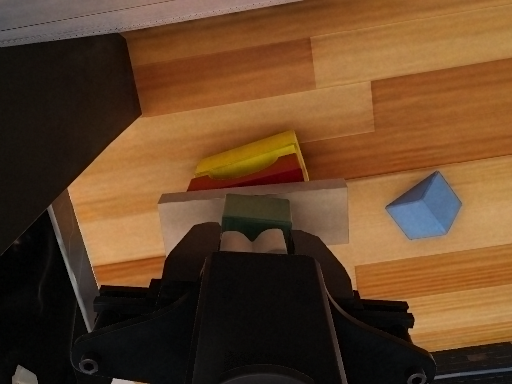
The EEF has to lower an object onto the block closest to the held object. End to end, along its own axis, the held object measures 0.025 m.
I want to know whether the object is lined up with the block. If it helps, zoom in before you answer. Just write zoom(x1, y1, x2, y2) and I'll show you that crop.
zoom(200, 190, 320, 310)
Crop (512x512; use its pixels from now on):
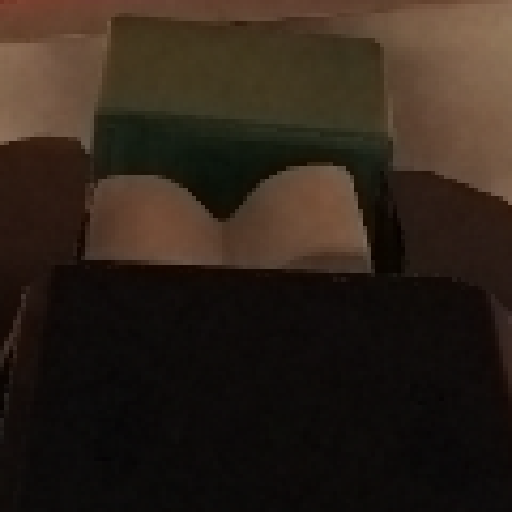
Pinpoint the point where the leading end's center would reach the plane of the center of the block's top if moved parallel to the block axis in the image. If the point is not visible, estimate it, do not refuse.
[226, 258]
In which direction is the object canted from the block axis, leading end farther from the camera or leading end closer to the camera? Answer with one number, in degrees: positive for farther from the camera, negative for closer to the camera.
8
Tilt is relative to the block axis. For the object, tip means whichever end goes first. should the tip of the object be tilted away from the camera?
no
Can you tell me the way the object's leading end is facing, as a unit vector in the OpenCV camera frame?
[-0.02, -0.21, 0.98]
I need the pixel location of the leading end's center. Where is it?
[226, 291]
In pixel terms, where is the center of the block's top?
[227, 261]
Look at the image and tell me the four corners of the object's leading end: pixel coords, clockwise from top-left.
[91, 169], [353, 161], [357, 409], [102, 417]
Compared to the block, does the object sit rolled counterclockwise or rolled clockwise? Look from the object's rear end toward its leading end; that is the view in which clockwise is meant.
Counterclockwise
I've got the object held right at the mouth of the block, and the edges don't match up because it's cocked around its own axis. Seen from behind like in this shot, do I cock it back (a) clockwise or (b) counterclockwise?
a
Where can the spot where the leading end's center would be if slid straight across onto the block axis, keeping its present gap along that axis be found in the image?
[227, 294]
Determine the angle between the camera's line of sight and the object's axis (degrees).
20
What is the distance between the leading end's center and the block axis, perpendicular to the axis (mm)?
0.4
